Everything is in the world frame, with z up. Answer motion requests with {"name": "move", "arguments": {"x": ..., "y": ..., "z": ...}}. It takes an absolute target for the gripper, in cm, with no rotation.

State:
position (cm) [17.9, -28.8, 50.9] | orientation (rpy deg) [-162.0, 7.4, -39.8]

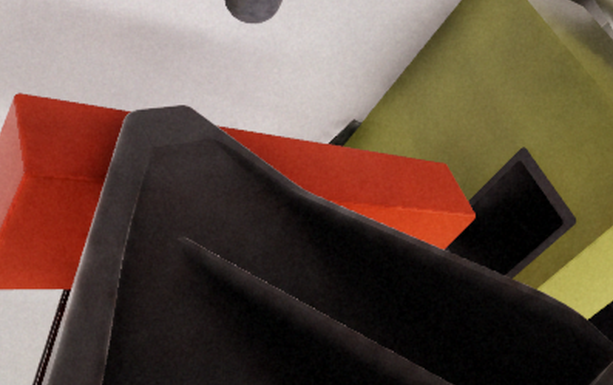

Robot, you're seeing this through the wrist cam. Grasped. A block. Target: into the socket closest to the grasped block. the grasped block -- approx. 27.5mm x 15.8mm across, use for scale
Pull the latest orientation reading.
[-162.0, 7.4, -39.8]
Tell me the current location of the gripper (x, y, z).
[17.9, -28.8, 50.9]
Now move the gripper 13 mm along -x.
{"name": "move", "arguments": {"x": 16.6, "y": -28.8, "z": 50.9}}
